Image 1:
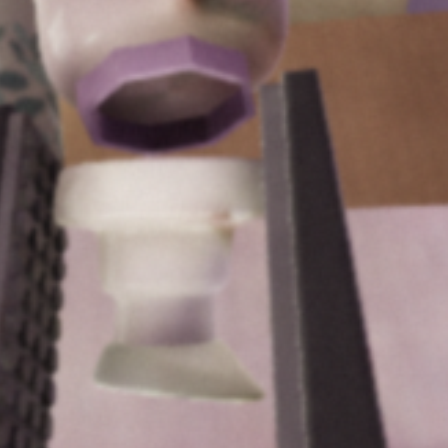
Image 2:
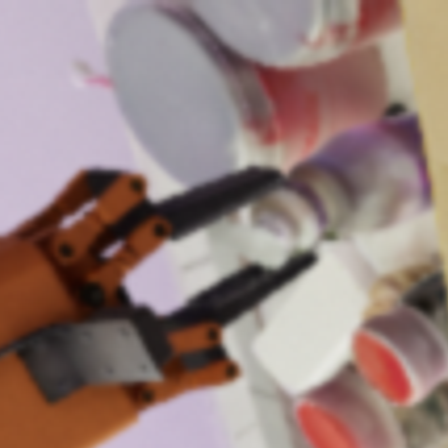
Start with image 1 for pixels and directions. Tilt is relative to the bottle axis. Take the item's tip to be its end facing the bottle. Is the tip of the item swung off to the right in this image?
Yes.

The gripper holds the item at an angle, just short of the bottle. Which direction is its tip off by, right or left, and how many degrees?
Right, 5 degrees

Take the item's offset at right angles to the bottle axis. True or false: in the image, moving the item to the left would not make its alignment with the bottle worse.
False

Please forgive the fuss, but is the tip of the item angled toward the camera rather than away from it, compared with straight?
Yes

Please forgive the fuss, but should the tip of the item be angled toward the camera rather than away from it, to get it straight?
No
